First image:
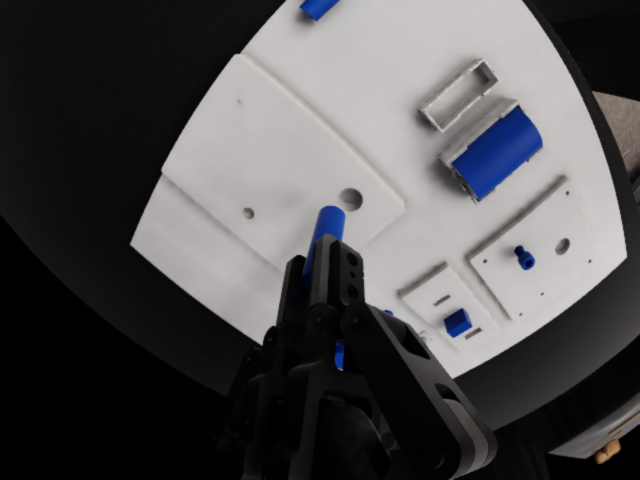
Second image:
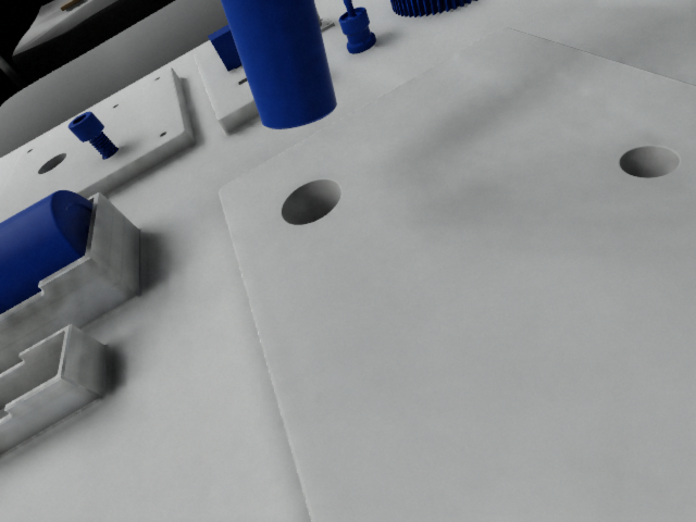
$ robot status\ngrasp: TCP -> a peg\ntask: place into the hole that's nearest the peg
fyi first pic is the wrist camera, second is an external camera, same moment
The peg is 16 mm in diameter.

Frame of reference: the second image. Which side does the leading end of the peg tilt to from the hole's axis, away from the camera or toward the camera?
Toward
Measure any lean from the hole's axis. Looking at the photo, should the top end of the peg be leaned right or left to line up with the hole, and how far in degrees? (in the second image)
Left, 11°
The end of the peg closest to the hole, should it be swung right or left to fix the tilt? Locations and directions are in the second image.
It should be swung right.
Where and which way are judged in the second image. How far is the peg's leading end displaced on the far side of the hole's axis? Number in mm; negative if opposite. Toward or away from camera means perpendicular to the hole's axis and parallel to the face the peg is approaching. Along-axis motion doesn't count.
-6.6
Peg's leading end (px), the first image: (332, 216)
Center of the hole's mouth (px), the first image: (349, 200)
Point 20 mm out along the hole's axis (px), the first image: (348, 213)
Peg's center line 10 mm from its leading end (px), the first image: (329, 227)
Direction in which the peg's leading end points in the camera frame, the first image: [0.16, -0.69, 0.70]
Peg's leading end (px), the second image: (300, 114)
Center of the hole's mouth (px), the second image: (310, 200)
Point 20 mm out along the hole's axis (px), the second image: (274, 137)
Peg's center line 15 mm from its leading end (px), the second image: (277, 35)
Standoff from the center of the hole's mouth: 24.8 mm
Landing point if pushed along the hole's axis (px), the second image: (342, 201)
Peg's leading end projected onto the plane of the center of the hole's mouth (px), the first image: (335, 199)
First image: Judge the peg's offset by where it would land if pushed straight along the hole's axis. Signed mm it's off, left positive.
9.7 mm
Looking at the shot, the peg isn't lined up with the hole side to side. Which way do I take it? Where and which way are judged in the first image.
Right
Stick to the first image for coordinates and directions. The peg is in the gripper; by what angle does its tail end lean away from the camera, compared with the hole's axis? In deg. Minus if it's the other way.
14
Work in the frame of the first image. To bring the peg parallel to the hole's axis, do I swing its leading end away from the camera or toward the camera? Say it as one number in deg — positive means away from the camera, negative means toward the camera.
14
